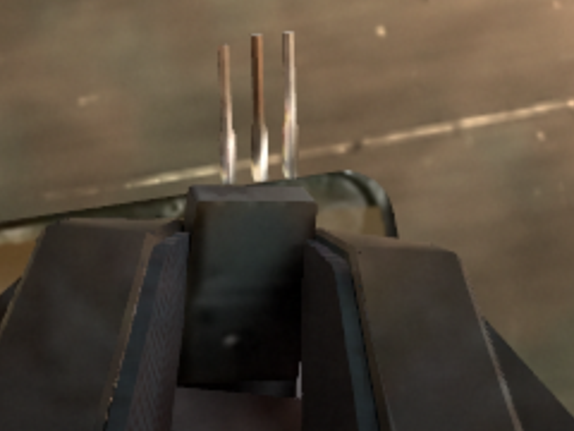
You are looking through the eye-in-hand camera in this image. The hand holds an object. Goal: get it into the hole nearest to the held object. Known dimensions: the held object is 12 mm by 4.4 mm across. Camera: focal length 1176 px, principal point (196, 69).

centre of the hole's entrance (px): (227, 378)
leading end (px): (230, 371)
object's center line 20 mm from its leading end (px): (247, 161)
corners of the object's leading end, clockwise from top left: (164, 361), (286, 359), (298, 380), (171, 383)
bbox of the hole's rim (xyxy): [156, 360, 296, 398]
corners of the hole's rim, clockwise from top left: (162, 360), (296, 372), (296, 398), (156, 385)
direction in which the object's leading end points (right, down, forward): [-0.07, 0.98, 0.20]
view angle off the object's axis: 64 deg
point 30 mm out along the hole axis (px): (250, 58)
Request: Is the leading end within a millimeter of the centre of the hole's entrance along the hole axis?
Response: yes
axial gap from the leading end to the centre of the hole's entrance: 1 mm
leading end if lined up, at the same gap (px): (228, 371)
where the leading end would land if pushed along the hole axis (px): (230, 378)
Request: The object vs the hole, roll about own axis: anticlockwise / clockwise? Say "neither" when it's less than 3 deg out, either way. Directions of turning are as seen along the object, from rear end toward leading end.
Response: anticlockwise
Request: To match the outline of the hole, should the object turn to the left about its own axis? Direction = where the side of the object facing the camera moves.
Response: yes
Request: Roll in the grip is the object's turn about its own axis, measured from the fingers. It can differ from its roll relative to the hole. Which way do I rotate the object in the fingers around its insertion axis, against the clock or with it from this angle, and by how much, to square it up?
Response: With the clock, 13°
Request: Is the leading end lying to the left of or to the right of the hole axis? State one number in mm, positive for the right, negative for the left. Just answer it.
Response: 0
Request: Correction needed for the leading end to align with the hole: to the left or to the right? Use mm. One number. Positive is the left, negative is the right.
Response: 0
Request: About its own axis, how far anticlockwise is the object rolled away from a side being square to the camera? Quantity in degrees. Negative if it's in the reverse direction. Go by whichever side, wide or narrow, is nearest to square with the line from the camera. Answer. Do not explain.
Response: 14
